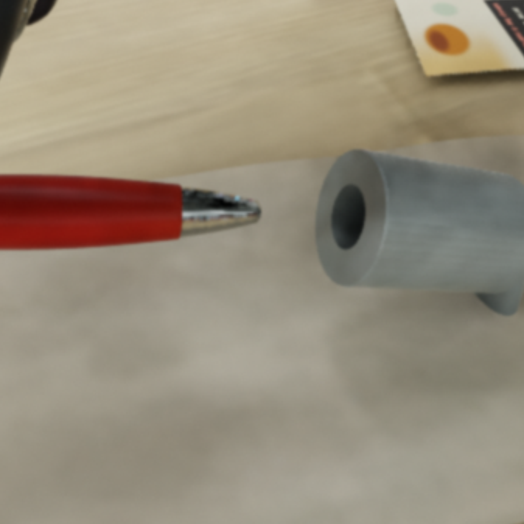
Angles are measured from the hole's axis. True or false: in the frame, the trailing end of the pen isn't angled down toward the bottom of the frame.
False
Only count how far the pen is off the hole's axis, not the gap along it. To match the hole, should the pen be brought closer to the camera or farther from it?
Closer
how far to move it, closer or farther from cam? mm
closer, 5.4 mm
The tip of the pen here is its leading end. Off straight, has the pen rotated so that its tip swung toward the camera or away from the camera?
Toward the camera
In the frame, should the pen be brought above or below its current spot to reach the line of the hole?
Above
